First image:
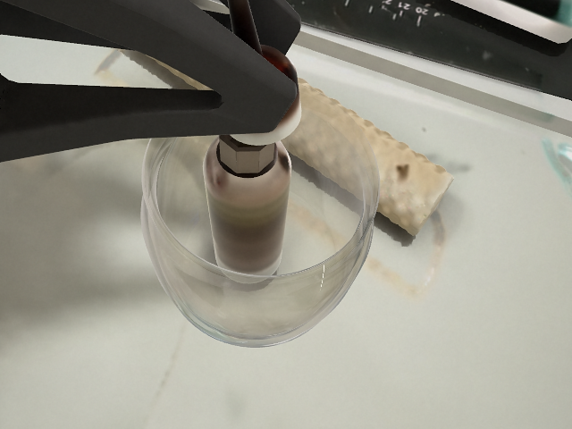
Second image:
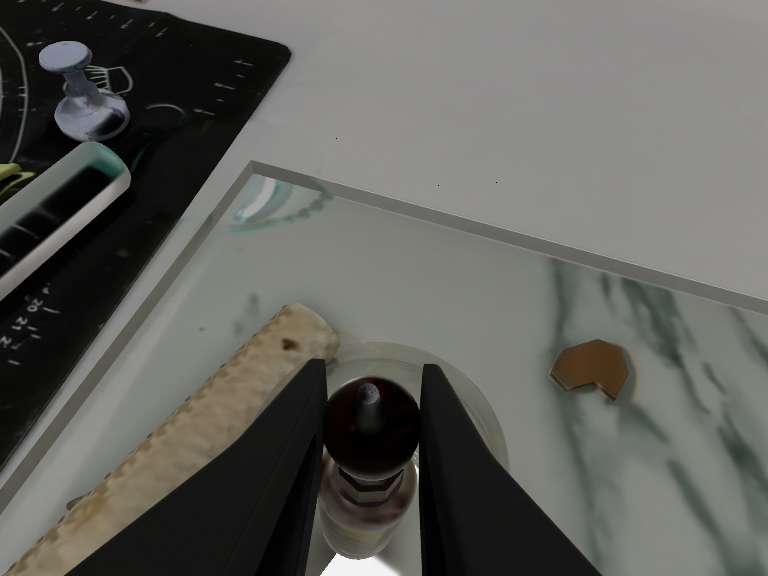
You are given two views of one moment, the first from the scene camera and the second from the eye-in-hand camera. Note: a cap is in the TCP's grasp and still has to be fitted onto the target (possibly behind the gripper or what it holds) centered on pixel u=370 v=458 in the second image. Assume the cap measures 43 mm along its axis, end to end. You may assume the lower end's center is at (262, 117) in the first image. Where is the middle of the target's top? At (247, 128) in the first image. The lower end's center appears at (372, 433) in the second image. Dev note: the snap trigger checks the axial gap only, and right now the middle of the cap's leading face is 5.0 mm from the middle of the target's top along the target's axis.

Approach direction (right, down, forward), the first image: [-0.07, 0.48, 0.87]
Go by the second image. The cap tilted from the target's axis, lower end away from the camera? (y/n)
Yes
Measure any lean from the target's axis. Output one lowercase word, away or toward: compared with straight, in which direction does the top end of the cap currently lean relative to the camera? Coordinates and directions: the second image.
toward
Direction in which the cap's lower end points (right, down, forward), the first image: [0.11, 0.54, 0.84]
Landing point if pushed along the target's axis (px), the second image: (371, 440)
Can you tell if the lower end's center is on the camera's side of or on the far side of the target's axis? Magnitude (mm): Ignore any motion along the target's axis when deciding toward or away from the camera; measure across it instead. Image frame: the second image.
Far side, 4.0 mm
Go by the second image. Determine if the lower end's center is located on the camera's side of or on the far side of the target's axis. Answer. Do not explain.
Far side
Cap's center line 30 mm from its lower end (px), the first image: (242, 22)
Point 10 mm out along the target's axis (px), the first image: (247, 104)
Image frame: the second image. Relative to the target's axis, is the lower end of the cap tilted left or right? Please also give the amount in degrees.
Right, 2°
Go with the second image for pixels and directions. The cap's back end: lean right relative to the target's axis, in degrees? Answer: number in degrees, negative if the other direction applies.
-2
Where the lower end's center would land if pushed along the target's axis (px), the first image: (262, 129)
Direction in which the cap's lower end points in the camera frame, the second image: [0.00, 0.40, 0.92]
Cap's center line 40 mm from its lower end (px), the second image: (368, 396)
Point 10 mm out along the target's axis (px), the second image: (373, 444)
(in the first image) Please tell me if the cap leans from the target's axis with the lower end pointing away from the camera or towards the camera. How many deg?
Towards, 4°
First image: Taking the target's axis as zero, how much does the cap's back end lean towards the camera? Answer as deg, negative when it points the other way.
-4
